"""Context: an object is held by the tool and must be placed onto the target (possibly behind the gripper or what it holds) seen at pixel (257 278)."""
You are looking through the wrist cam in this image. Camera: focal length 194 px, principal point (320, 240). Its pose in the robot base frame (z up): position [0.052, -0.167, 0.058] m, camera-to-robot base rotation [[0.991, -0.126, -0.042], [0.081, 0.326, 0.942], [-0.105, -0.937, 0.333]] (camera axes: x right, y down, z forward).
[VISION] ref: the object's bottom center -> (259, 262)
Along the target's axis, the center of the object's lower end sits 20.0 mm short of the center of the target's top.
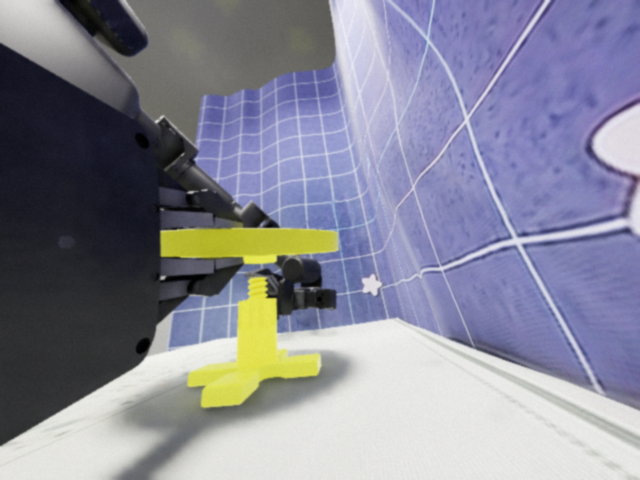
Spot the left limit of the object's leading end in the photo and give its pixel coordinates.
(241, 263)

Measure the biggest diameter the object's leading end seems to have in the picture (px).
35 px

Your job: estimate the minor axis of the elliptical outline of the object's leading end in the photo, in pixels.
3 px

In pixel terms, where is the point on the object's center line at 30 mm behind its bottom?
(258, 237)

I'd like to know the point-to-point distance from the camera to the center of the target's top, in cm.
24.6 cm

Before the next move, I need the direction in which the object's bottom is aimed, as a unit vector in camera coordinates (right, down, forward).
[0.02, 1.00, -0.02]

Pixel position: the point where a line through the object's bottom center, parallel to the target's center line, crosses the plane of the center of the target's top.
(259, 278)

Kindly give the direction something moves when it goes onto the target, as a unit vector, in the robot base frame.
[0.00, 0.00, -1.00]

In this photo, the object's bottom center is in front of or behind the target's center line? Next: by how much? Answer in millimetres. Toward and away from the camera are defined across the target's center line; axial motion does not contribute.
Unclear from this view: somewhere between 14.0 mm in front and 15.0 mm behind. I'd look again from closer, or from another side.

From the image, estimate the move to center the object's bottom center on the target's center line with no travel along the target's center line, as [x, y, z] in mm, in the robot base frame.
[-1.5, -0.7, 0.0]

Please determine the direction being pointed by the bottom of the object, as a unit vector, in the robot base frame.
[-0.11, 0.31, -0.95]

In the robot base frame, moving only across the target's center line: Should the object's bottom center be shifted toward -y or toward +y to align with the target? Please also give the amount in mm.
Unclear from this view: somewhere between 10.0 mm -y and 3.0 mm +y. I'd look again from closer, or from another side.

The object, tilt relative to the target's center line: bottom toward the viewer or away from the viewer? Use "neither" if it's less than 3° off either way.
Away
